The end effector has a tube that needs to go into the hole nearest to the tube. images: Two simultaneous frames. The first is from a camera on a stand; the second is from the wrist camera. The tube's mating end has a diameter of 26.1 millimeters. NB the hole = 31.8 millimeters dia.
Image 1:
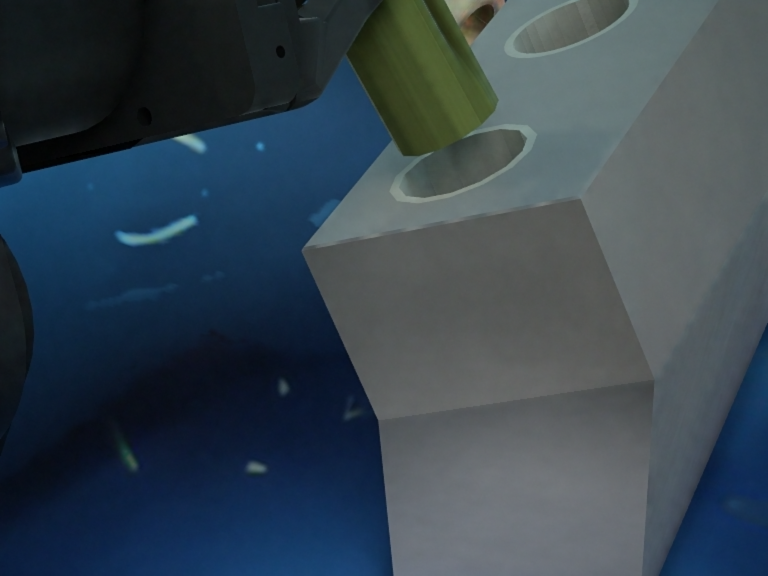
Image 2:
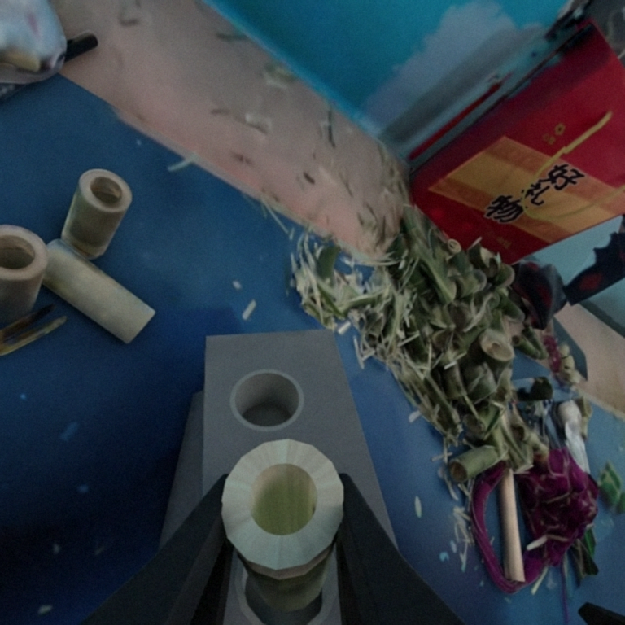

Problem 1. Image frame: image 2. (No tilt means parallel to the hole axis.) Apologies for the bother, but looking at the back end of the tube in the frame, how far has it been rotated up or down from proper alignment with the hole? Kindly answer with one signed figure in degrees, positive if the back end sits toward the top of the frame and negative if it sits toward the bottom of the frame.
-3°
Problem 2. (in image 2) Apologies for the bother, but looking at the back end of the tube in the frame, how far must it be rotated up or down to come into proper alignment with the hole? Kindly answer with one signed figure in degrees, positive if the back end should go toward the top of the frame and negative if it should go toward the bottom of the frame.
+3°
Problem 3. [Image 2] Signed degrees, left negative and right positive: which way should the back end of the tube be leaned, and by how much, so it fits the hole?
+5°
